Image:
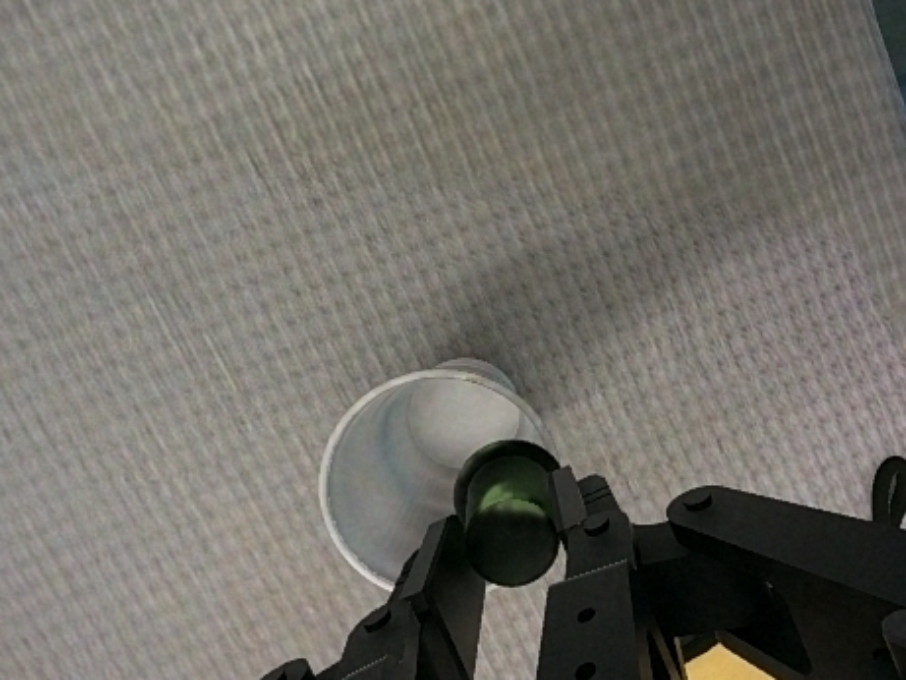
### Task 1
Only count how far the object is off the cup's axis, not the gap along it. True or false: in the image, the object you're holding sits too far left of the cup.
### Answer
False

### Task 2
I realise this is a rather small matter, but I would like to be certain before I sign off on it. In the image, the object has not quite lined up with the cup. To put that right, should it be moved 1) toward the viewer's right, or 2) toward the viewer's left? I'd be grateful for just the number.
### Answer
2
